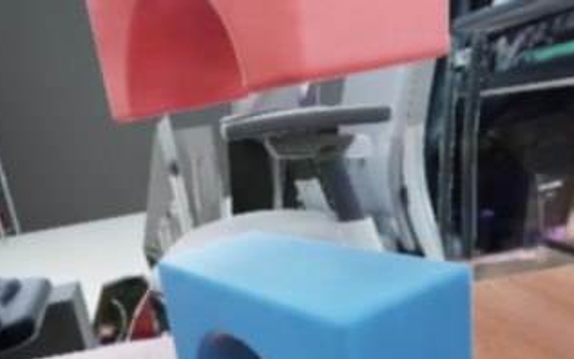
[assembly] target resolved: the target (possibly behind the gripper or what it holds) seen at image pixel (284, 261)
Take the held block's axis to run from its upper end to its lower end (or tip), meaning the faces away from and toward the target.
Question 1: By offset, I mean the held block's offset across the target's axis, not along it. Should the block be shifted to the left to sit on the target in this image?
No
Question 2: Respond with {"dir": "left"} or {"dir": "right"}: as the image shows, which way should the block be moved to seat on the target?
{"dir": "right"}
